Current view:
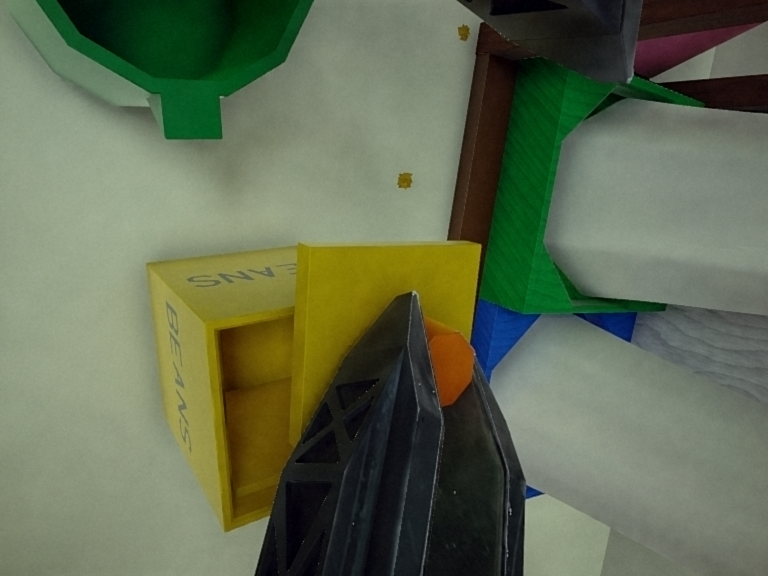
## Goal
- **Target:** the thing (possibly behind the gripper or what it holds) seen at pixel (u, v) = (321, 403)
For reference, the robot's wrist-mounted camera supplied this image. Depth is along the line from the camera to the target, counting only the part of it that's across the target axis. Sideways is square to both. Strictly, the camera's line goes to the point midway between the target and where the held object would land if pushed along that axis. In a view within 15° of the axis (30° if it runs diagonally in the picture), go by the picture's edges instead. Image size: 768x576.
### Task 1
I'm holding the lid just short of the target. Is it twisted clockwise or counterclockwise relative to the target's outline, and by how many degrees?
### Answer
Clockwise, 5.4 degrees.
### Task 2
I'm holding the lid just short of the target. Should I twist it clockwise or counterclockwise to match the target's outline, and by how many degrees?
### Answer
Counterclockwise, 5.4 degrees.
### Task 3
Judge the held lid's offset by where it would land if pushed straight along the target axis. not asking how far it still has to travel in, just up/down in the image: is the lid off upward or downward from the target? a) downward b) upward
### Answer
b
